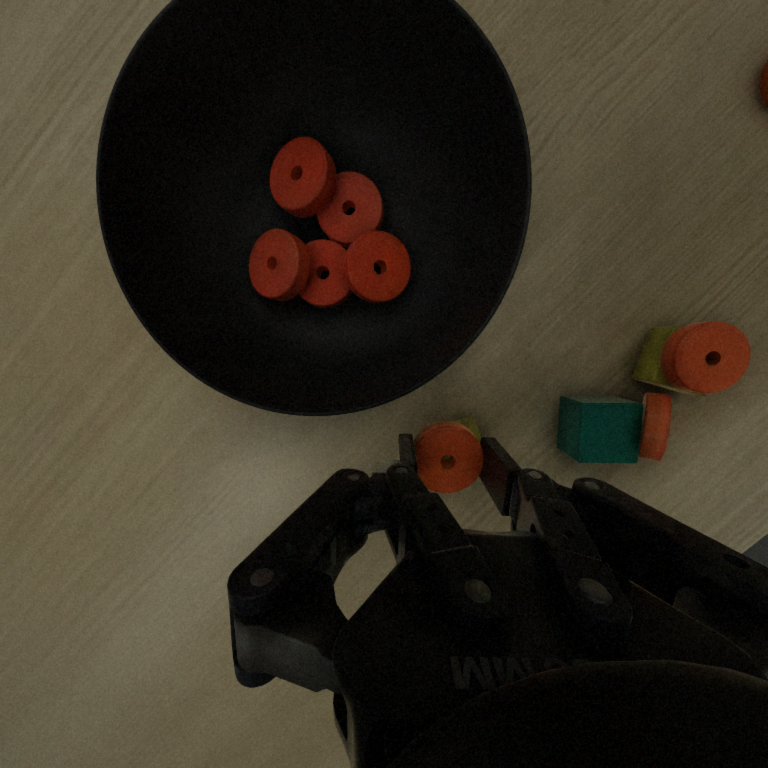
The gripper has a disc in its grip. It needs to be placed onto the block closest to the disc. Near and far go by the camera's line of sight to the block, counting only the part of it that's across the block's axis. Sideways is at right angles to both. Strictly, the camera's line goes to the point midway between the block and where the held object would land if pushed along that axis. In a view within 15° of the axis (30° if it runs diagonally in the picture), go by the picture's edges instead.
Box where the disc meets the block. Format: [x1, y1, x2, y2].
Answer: [340, 340, 530, 530]
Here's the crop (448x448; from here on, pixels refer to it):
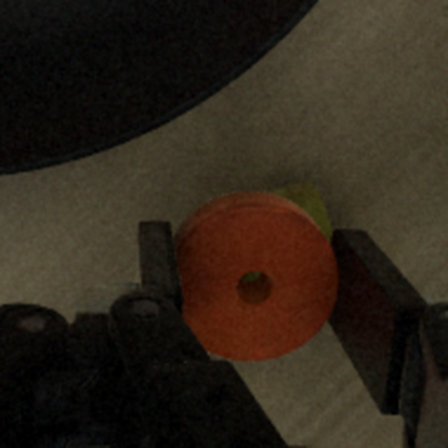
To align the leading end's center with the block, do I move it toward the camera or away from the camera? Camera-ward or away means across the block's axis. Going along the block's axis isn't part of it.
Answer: away
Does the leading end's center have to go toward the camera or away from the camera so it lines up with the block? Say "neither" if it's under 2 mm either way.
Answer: away
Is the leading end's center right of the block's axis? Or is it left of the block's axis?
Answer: left
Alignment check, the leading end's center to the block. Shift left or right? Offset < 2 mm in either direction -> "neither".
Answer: right
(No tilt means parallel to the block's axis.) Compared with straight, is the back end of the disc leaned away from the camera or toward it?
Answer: Away from the camera
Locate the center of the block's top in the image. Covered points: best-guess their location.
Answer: [277, 261]
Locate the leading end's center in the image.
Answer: [245, 265]
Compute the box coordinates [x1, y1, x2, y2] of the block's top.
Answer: [198, 186, 356, 335]
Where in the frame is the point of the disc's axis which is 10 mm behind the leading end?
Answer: [254, 286]
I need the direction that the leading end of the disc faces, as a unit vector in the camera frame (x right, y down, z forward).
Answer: [0.00, -0.23, 0.97]
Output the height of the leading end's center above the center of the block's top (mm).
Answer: 19.5 mm
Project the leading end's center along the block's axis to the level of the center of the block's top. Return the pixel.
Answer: [234, 239]
